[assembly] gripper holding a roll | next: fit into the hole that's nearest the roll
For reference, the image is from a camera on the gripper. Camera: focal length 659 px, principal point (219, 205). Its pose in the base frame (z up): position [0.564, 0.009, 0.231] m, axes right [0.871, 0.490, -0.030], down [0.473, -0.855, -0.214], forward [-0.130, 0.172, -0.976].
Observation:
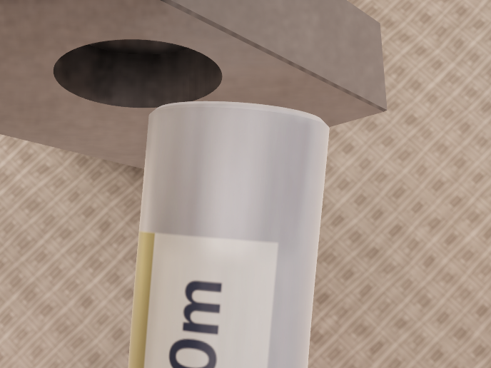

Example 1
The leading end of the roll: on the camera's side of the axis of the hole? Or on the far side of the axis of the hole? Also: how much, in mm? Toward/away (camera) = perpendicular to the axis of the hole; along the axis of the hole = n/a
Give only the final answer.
Camera's side, 14.2 mm
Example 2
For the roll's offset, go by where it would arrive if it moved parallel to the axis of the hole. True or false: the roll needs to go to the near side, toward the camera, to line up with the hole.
False
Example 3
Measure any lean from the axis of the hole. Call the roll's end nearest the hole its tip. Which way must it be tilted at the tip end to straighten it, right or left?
left
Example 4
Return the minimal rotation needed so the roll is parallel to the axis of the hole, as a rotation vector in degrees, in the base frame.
[-9, -5, 6]
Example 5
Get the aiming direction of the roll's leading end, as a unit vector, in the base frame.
[-0.41, 0.89, 0.18]
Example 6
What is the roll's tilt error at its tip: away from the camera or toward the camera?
The tip is off by 11° toward the camera.
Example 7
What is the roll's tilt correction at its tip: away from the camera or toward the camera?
The tip needs 11° away from the camera.
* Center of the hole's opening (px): (139, 77)
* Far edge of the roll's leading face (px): (234, 130)
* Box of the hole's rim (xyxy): [53, 39, 222, 107]
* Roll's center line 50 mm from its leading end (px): (221, 355)
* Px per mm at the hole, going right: 4.3
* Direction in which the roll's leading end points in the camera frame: [0.08, -1.00, 0.03]
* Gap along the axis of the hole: 15.1 mm
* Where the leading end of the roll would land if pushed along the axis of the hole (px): (237, 50)
